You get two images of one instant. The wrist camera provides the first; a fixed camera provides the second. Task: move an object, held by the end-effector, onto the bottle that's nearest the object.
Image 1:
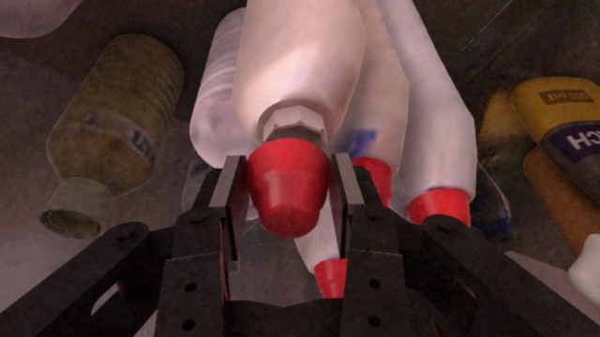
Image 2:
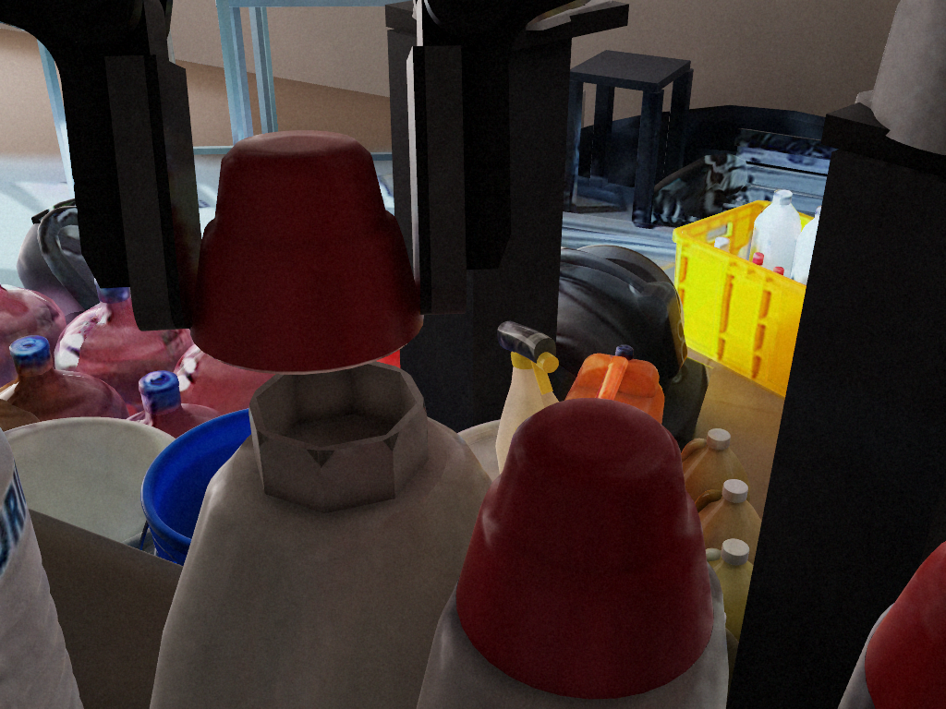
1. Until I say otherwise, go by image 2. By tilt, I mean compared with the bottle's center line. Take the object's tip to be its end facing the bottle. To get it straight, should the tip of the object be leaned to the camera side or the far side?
Lean it 5° to the far side.

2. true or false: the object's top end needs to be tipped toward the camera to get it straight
true

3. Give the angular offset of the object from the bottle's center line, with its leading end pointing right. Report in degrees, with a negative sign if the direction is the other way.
-1

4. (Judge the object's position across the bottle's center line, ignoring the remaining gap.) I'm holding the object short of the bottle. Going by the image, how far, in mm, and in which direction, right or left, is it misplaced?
3.3 mm, left
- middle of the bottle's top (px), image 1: (296, 147)
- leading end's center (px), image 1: (288, 169)
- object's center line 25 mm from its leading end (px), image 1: (289, 217)
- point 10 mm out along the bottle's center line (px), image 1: (296, 164)
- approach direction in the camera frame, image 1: [-0.02, -0.75, 0.67]
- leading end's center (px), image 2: (309, 326)
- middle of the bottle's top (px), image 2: (336, 399)
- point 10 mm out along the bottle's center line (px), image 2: (332, 345)
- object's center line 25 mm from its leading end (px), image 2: (297, 165)
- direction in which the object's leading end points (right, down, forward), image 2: [0.00, 0.90, 0.43]
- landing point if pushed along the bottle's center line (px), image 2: (315, 400)
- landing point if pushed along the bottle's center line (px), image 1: (288, 147)
